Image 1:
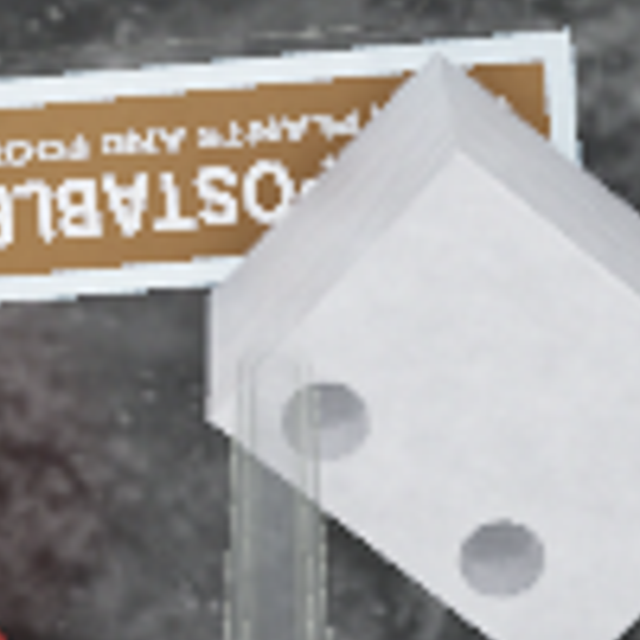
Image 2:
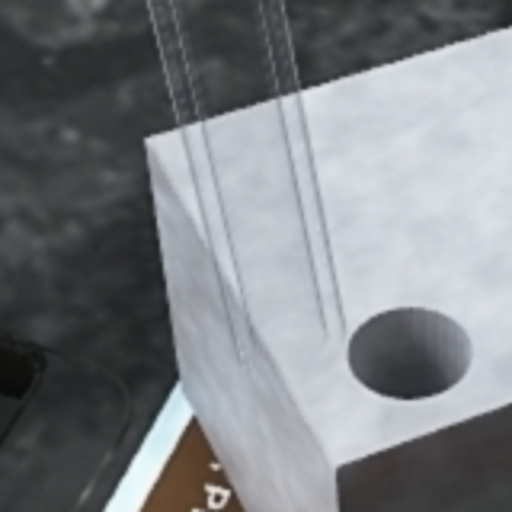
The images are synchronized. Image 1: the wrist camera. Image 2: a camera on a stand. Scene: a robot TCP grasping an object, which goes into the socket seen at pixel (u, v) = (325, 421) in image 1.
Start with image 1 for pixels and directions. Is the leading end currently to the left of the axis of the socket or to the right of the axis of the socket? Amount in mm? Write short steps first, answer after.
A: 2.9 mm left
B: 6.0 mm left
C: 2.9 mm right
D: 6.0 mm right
Leading end at [275, 376], socket at [325, 421]
Gap along the axis ≈ 4.3 mm
Pushed straight in, it lands at [274, 361]
Its miss has a component of 47.3 px to the left
Scale that way ≈ 7.94 px/mm
Offset = 47.3 / 7.94 = 6.0 mm
=> B
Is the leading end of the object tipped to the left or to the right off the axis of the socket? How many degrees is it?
Right, 1 degree
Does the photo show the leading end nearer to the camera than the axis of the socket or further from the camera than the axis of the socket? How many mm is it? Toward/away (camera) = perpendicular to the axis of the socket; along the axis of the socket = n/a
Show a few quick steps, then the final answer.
Image 1: leading end at [275, 376], socket at [325, 421]
Image 2: leading end at [290, 341], socket at [409, 352]
Let g be the gap along the axis, d the offset away from image 1's camera, and s the offset to the right in image 1
s ≈ -6.0 mm
In image 1 it looks -6.0 mm out along the axis: 0.46 g + 0.89 d + 0.02 s = -6.0
In image 2 it looks 1.3 mm out along the axis: 0.68 g - 0.28 d + 0.68 s = 1.3
Solving: g = 4.3 mm, d = -8.8 mm
=> Nearer, 8.8 mm
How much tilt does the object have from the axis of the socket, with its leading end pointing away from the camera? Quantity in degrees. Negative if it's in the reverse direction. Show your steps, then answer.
Leading end at [275, 376]
50 mm back along its center line: [276, 544]
If it were straight, that would be at [283, 587]
The difference has a component of 41.5 px nearer to the camera
At about 8.46 px/mm, that's 41.5 / 8.46 = 4.9 mm
Its tail end leans asin(4.9 / 50) = 6° that way, so its leading end points further from the camera
=> 6
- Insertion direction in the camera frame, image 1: [0.00, -0.26, 0.96]
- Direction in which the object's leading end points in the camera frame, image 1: [0.02, -0.17, 0.99]
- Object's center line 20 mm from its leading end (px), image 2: [252, 168]
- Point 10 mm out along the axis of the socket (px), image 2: [407, 273]
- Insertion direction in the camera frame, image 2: [0.00, 0.68, 0.73]
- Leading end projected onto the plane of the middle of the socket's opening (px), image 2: [293, 373]
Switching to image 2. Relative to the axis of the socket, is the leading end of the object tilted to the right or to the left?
Right
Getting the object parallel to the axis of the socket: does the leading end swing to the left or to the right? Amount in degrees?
Left, 5 degrees
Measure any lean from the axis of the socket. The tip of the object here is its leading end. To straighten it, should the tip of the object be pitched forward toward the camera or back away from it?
The tip should be pitched back away from the camera.
